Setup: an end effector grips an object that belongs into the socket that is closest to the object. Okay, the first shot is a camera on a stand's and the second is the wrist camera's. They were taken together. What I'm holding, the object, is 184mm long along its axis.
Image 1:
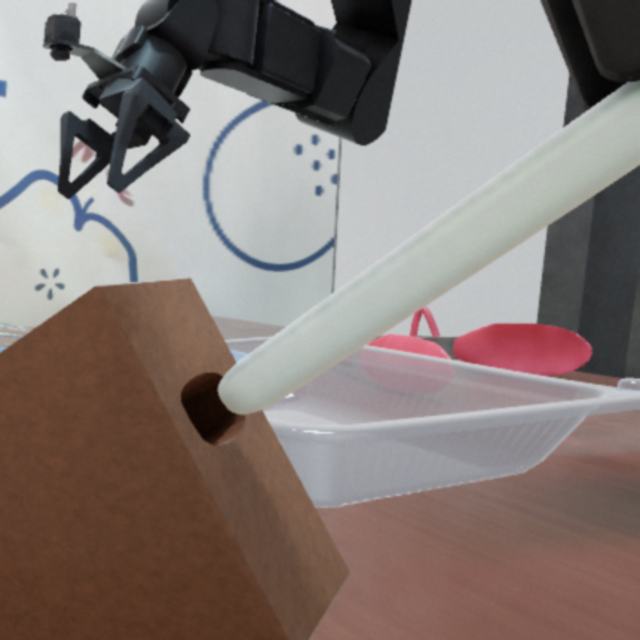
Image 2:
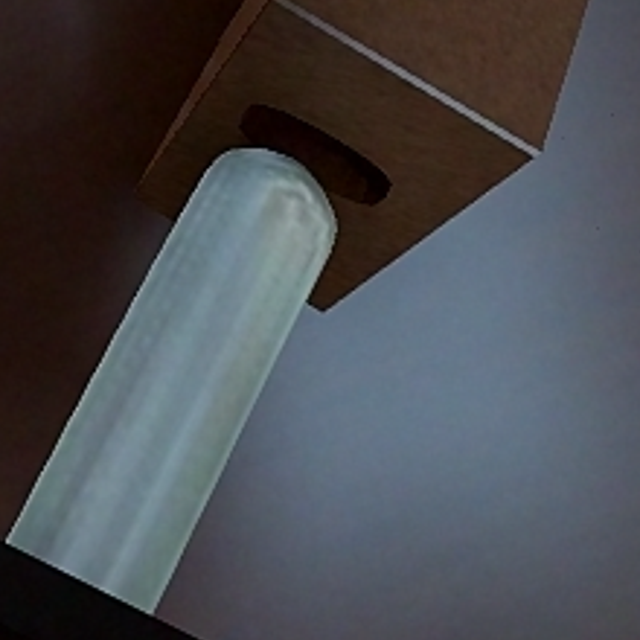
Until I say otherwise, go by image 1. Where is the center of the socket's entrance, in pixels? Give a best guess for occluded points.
[215, 407]
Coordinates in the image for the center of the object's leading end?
[228, 401]
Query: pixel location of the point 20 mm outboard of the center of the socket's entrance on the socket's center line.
[332, 345]
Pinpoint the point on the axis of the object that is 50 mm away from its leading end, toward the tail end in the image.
[559, 171]
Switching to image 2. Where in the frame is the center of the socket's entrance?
[313, 155]
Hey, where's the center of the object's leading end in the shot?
[290, 167]
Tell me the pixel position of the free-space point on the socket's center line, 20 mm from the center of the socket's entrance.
[251, 288]
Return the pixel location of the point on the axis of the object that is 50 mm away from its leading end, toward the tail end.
[96, 534]
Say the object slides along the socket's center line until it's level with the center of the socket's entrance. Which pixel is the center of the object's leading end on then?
[299, 148]
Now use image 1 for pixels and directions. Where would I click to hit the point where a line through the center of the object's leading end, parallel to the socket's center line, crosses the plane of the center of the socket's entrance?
[211, 411]
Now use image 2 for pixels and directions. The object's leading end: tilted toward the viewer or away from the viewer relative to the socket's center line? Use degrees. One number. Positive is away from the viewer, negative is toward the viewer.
6.9
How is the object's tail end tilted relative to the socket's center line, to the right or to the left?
Left
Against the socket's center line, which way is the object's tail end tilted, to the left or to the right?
Left
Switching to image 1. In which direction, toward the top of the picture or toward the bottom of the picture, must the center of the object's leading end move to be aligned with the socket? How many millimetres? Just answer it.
0 mm
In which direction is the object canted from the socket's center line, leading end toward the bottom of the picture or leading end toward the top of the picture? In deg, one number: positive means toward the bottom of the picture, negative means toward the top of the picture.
6.5
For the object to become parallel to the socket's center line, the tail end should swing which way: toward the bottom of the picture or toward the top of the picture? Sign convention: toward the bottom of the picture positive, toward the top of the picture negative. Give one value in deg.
6.5
